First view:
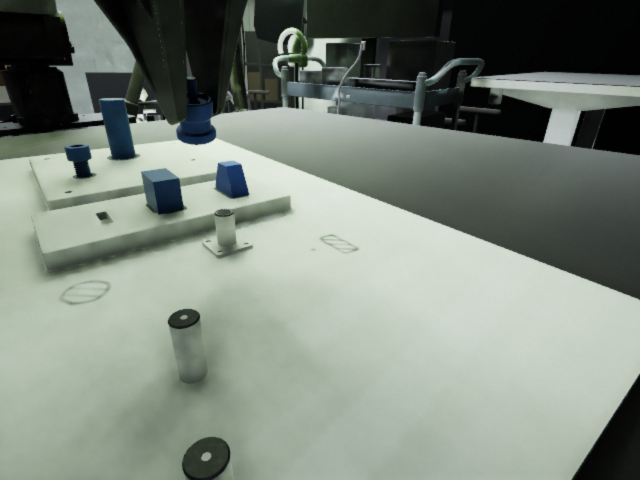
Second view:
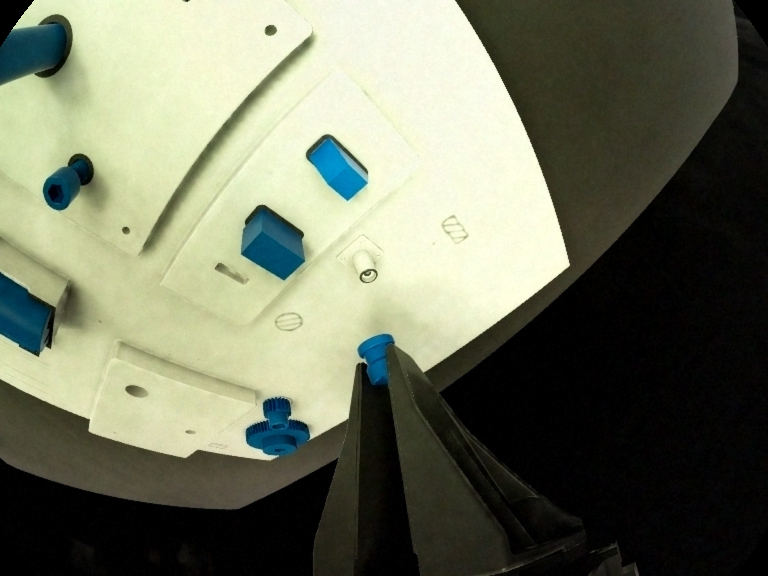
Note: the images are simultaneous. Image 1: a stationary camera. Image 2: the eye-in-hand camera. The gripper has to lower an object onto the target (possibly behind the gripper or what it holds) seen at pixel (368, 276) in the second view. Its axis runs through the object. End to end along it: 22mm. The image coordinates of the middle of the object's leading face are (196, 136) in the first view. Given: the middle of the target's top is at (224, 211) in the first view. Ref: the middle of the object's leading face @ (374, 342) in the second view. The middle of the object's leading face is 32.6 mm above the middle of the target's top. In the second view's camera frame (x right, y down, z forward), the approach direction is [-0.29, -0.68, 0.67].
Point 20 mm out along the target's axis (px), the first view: (219, 166)
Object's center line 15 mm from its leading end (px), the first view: (193, 98)
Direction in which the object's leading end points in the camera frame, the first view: [-0.12, 0.76, 0.64]
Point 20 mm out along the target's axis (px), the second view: (381, 309)
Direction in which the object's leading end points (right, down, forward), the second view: [-0.37, -0.81, 0.45]
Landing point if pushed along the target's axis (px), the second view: (354, 284)
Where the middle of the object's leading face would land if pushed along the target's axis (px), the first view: (206, 214)

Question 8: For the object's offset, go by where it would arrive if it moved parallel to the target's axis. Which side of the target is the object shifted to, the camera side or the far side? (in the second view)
The far side, 2 mm.

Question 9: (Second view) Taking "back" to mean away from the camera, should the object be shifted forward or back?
forward

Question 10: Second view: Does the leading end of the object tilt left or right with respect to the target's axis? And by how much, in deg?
Left, 3 degrees

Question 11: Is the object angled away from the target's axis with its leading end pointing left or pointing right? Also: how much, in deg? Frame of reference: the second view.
Left, 3 degrees

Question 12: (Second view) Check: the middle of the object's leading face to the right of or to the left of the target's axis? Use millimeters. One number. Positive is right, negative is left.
-7

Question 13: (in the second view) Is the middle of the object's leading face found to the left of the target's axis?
Yes

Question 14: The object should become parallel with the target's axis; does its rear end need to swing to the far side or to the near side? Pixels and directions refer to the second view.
Near side

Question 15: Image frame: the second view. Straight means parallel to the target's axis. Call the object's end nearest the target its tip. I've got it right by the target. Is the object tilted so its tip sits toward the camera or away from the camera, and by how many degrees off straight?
Tip toward the camera, 15°
